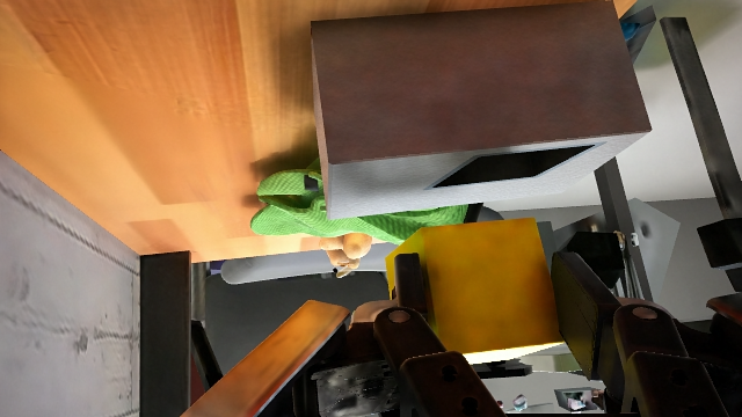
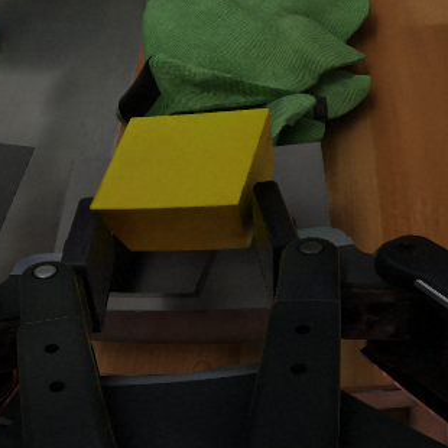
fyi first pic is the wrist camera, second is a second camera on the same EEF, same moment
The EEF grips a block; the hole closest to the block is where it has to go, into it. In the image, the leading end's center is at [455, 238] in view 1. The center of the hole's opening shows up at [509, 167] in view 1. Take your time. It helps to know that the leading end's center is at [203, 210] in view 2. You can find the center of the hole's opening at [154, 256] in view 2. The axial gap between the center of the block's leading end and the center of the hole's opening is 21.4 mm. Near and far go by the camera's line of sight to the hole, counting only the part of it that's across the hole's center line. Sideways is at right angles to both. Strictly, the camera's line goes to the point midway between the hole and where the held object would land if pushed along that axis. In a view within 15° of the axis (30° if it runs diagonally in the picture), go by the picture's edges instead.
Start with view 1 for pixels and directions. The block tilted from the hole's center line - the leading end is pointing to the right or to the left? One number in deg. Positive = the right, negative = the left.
-1.4
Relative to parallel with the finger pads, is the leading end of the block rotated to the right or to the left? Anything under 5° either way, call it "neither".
left
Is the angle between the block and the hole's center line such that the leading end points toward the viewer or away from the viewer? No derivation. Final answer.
away
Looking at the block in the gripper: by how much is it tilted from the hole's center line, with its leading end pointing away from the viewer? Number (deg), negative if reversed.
8.8
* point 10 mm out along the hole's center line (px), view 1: [515, 194]
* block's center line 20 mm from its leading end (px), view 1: [467, 294]
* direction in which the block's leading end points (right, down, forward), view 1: [-0.12, -0.91, 0.40]
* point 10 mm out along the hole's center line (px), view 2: [146, 245]
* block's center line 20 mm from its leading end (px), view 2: [192, 188]
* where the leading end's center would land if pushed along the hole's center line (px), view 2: [213, 237]
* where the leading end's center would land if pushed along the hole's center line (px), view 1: [445, 180]
